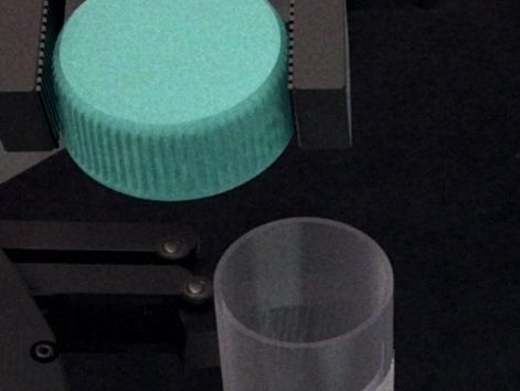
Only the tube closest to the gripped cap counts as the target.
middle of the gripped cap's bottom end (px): (180, 113)
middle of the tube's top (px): (303, 280)
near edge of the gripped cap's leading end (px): (185, 201)
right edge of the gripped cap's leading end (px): (298, 102)
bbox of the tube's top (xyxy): [213, 216, 393, 348]
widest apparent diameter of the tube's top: 180 px
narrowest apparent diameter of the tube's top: 131 px
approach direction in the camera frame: [-0.01, 0.67, 0.74]
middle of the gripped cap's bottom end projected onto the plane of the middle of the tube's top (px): (197, 270)
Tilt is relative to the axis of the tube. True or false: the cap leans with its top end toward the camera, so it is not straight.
True
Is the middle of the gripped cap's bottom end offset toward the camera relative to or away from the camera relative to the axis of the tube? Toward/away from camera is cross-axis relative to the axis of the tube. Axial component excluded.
away
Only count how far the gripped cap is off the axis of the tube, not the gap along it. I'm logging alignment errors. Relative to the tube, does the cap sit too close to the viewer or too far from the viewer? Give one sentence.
It sits too far from the viewer.
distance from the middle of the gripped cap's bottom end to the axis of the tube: 16.7 mm
